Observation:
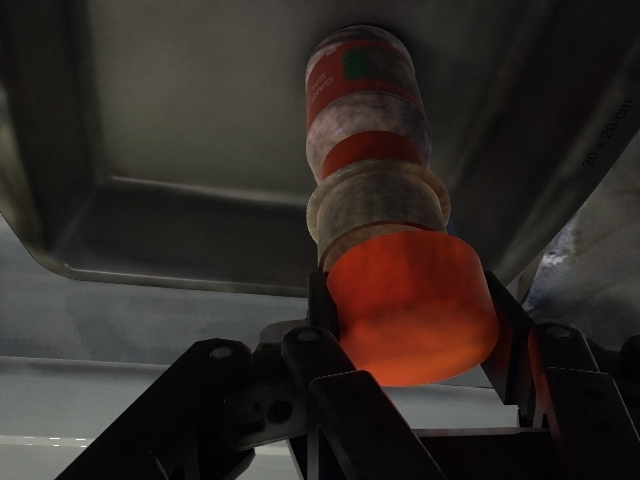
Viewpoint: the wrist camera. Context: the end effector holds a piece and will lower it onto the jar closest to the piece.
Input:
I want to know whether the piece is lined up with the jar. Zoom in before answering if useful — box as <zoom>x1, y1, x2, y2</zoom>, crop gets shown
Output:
<zoom>270, 160, 540, 430</zoom>
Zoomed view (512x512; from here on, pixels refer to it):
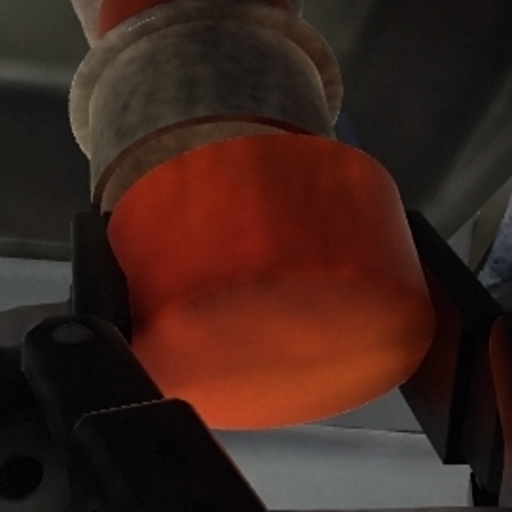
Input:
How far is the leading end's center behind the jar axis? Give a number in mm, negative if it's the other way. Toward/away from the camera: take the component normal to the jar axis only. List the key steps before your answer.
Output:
Leading end at (251, 227), jar at (219, 207)
Gap along the axis ≈ 3.4 mm
Pushed straight on, it lands at (248, 209)
Its miss has a component of 6.8 px away from the viewer
Scale that way ≈ 4.39 px/mm
Offset = 6.8 / 4.39 = 1.5 mm
Answer: +1.5
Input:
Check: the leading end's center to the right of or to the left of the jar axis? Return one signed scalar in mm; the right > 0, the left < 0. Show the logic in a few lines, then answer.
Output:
Leading end at (251, 227), jar at (219, 207)
Gap along the axis ≈ 3.4 mm
Pushed straight on, it lands at (248, 209)
Its miss has a component of 28.9 px to the right
Scale that way ≈ 6.67 px/mm
Offset = 28.9 / 6.67 = 4.3 mm
Answer: +4.3
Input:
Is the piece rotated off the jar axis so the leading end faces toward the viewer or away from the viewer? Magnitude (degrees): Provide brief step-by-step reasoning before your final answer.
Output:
If it were straight, the piece would be seen about 50° from end-on
It's seen about 55° from end-on
Its rear end leans 55 - 50 = 5° away from the viewer, so its leading end points toward the viewer
Answer: toward, 5 degrees
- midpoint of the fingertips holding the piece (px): (241, 264)
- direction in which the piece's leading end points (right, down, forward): [-0.06, -0.77, 0.64]
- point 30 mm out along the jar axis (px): (244, 377)
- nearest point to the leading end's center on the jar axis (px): (221, 224)
